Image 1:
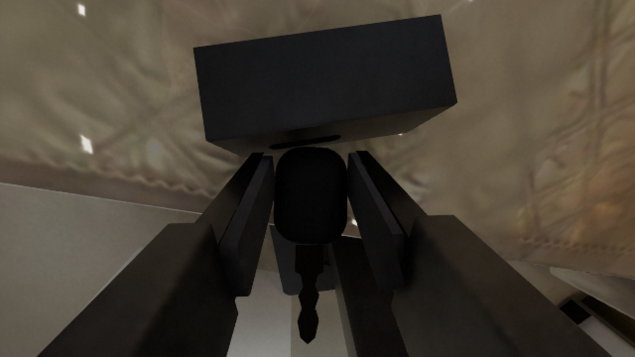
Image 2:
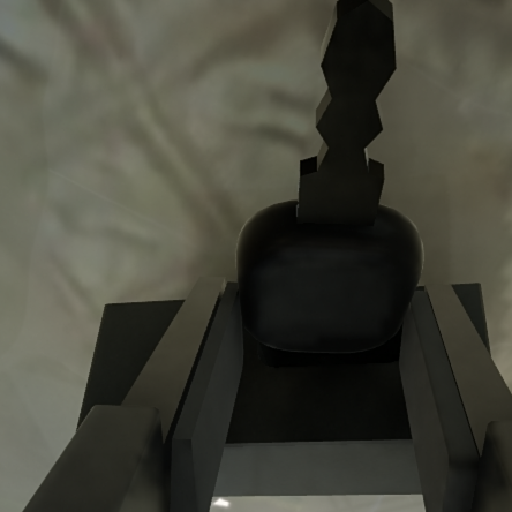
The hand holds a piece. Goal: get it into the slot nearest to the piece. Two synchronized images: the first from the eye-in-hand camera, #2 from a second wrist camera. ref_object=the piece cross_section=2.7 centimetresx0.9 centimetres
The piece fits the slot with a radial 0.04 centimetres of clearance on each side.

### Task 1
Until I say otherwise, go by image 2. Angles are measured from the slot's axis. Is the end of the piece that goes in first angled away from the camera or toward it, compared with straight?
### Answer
away
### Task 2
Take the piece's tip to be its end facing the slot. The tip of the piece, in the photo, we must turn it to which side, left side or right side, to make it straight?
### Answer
right
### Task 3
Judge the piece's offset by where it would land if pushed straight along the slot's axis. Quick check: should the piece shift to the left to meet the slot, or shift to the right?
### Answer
It should shift to the right.
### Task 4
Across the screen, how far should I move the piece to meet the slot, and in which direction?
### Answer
2.3 mm to the right
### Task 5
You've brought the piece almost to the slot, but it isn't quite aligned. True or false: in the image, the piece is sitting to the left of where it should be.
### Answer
True
